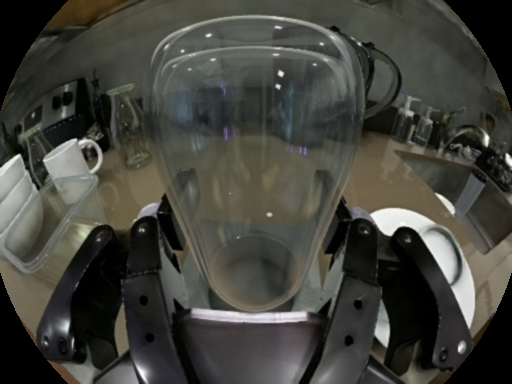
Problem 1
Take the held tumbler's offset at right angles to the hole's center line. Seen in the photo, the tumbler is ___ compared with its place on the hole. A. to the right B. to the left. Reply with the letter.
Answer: A
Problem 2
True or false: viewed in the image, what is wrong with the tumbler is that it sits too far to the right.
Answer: True
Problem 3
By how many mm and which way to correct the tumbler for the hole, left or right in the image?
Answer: 3.1 mm left
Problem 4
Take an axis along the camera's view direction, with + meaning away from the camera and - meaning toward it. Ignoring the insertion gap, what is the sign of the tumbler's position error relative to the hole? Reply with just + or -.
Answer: +
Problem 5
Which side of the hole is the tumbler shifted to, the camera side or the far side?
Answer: The far side, 4.6 mm.
